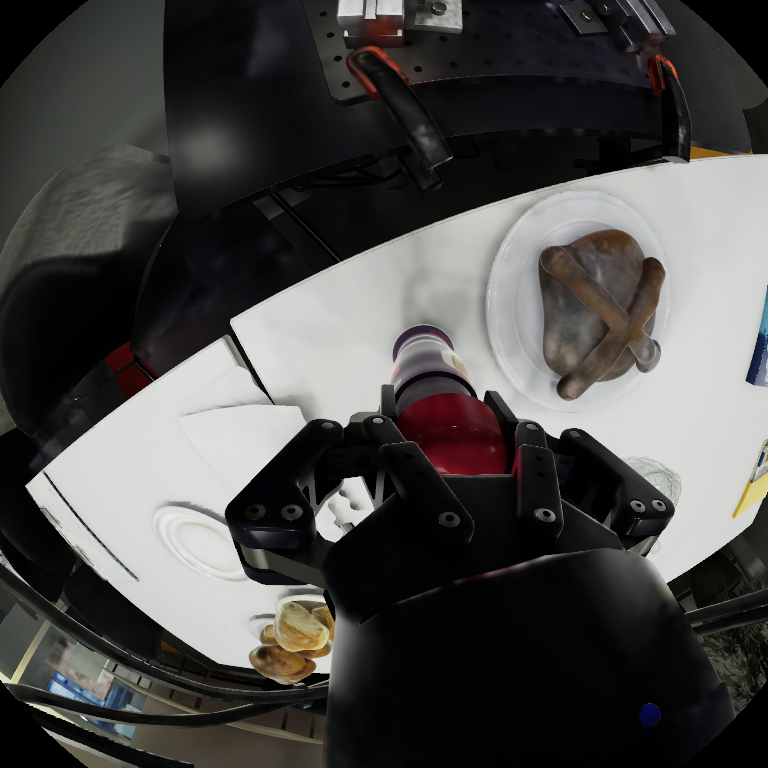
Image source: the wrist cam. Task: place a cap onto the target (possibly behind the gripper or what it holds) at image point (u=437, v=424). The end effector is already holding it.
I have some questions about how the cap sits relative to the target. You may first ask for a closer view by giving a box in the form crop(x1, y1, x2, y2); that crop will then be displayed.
crop(380, 350, 540, 510)
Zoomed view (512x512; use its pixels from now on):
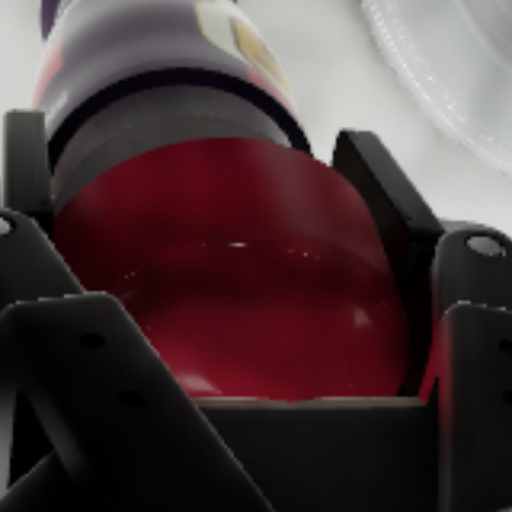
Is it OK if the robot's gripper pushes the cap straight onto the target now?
No. Tilt the cap's tail end 8° toward the viewer, pivoting on its leading end. Shift the cap 2.2 mm to the left. Then slide it straight on.
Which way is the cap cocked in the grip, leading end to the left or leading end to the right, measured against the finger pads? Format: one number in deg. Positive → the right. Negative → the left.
0
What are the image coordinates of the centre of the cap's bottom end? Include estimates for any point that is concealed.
(207, 282)
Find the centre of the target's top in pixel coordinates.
(183, 237)
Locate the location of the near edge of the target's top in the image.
(157, 116)
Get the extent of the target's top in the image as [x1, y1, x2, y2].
[49, 115, 314, 345]
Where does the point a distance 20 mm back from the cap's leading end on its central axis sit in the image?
(225, 383)
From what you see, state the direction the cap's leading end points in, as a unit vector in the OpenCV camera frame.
[0.02, -0.53, 0.85]
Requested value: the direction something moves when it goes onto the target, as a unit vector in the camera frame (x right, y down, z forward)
[0.04, -0.40, 0.91]
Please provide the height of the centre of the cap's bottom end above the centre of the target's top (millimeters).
14.0 mm
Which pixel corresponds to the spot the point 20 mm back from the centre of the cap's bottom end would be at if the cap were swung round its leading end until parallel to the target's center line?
(225, 367)
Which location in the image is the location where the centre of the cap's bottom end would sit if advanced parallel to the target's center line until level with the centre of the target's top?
(197, 233)
